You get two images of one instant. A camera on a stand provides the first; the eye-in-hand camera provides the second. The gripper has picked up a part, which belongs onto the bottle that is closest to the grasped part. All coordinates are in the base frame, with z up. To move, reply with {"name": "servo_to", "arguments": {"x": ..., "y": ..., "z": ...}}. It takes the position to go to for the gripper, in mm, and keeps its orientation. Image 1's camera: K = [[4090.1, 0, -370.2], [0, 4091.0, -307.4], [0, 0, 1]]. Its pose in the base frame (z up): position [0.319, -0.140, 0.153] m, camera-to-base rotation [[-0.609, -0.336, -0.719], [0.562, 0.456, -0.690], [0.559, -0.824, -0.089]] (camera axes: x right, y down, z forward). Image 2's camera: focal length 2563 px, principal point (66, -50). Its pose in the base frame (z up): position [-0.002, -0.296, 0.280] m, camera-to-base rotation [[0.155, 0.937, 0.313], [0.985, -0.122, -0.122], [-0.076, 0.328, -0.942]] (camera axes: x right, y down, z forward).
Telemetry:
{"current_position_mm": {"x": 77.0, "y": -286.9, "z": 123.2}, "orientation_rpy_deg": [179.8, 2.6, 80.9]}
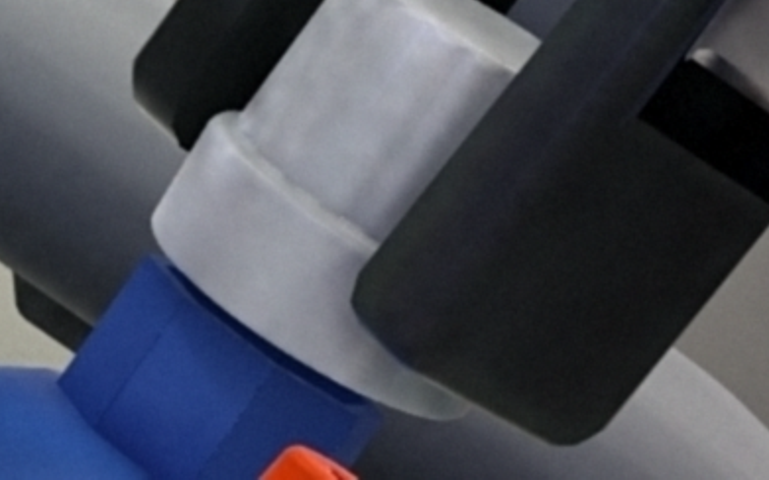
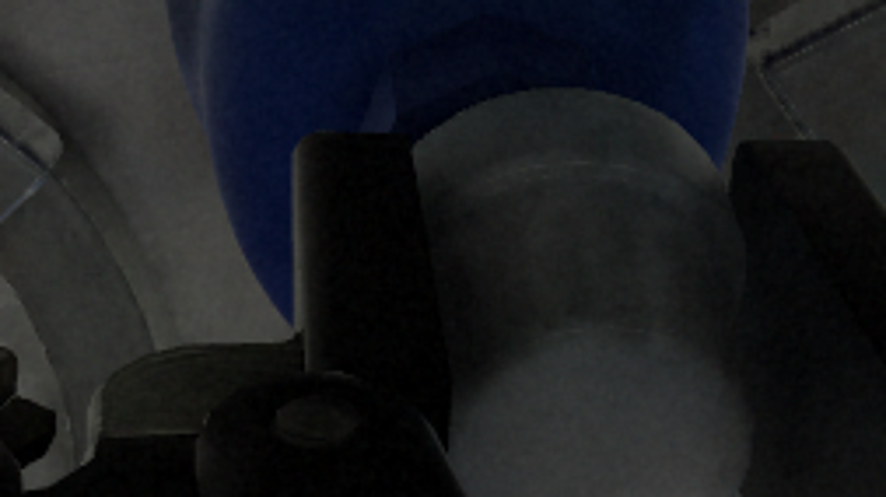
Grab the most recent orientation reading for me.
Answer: [179.8, 2.6, 80.9]
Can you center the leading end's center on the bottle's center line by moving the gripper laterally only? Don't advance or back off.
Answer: {"name": "servo_to", "arguments": {"x": 75.1, "y": -289.8, "z": 123.2}}
